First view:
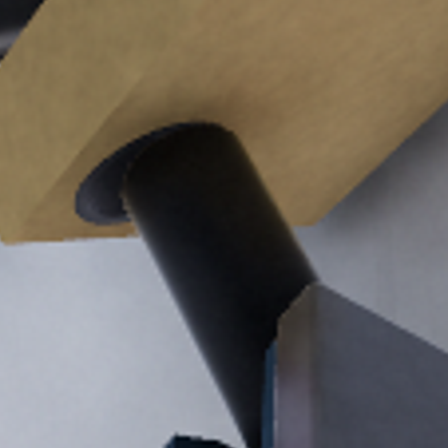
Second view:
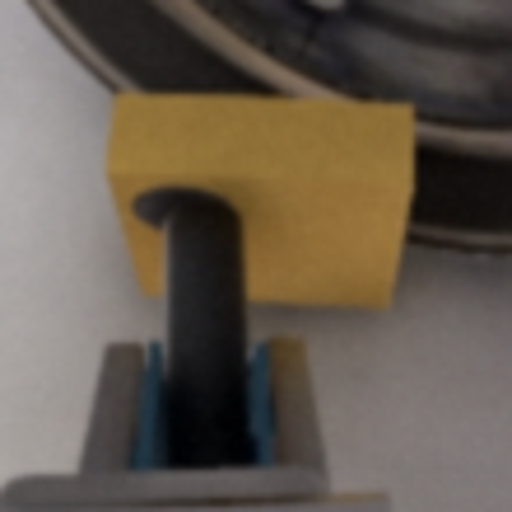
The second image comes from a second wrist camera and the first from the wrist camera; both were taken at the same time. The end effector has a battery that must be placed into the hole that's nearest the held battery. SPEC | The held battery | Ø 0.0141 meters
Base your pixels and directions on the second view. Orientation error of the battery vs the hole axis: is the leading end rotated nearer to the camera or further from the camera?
Further

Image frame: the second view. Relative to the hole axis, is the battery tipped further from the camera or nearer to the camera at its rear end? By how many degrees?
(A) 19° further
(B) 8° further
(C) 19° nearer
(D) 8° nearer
D

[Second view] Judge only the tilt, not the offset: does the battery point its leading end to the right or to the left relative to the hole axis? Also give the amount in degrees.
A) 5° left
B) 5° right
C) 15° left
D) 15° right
A

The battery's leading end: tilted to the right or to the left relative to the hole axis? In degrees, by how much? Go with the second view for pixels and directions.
Left, 5°

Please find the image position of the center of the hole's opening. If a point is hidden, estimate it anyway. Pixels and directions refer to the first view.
(153, 174)

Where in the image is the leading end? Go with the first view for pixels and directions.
(175, 159)

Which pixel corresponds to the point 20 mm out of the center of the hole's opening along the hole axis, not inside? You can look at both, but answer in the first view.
(233, 330)

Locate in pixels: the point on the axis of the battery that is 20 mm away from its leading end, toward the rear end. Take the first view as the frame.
(253, 304)

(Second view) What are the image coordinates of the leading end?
(203, 216)

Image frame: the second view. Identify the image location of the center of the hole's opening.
(184, 211)

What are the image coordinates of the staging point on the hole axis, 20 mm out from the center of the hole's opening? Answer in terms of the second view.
(174, 316)

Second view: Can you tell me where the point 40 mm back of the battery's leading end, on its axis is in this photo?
(208, 425)

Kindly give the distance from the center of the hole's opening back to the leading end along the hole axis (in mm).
0.6 mm

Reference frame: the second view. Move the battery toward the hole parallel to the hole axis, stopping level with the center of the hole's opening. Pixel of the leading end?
(204, 213)

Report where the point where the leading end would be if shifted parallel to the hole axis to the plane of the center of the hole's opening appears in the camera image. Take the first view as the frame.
(173, 155)

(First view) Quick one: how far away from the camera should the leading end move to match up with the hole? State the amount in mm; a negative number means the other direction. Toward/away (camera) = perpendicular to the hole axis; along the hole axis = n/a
1.9

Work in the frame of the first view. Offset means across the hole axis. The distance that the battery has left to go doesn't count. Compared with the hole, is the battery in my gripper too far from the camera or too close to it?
It's too close to the camera.
